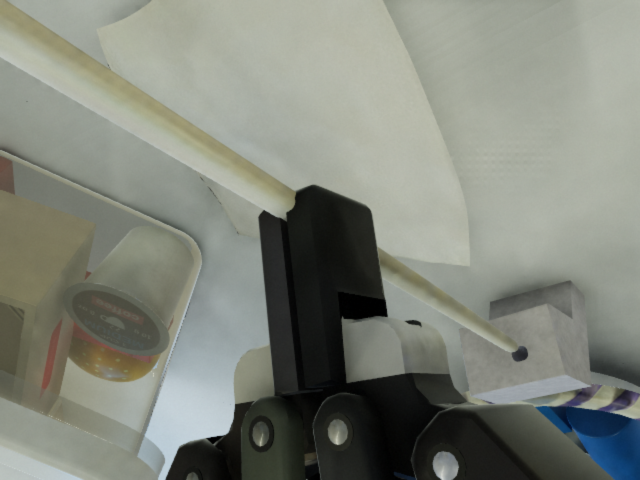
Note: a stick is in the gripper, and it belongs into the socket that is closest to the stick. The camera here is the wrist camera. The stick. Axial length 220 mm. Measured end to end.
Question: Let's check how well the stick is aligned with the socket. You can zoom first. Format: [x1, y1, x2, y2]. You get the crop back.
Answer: [480, 280, 590, 390]
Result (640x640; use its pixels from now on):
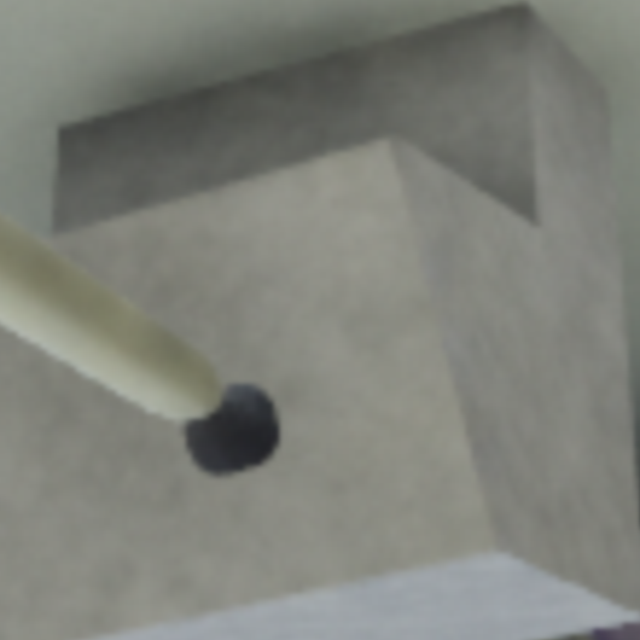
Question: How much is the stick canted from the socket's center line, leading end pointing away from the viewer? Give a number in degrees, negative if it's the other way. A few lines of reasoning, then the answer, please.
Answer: Leading end at [196, 394]
10 mm back along its center line: [127, 351]
If it were straight, that would be at [120, 359]
The difference has a component of 3.3 px toward the viewer
At about 17.09 px/mm, that's 3.3 / 17.09 = 0.2 mm
Its tail end leans asin(0.2 / 10) = 1° that way, so its leading end points away from the viewer
=> +1
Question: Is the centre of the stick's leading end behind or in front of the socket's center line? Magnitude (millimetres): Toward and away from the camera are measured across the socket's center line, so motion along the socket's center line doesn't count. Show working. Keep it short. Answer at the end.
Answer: Leading end at [196, 394], socket at [231, 429]
Gap along the axis ≈ 11.9 mm
Pushed straight in, it lands at [280, 432]
Its miss has a component of 46.3 px toward the viewer
Scale that way ≈ 16.27 px/mm
Offset = 46.3 / 16.27 = 2.8 mm
=> In front, 2.8 mm
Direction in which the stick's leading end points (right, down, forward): [0.62, 0.37, 0.70]
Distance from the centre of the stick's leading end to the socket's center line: 3.0 mm
